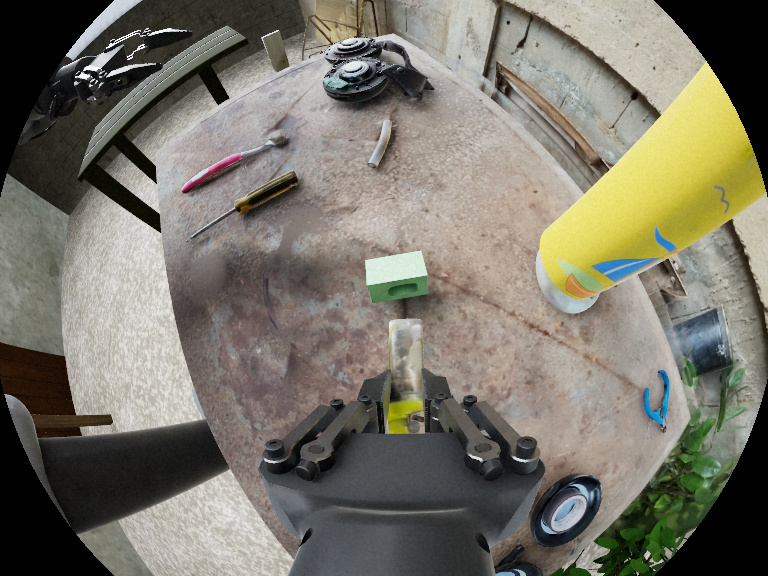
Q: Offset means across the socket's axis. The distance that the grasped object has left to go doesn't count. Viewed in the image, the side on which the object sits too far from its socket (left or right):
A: Left
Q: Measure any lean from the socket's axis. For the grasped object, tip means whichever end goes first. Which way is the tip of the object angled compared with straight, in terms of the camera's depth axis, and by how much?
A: Toward the camera, 3°
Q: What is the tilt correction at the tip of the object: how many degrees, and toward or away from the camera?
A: 3° away from the camera
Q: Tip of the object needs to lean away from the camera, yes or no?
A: Yes
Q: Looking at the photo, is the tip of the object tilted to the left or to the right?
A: To the right.
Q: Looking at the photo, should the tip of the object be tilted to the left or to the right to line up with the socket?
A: To the left.
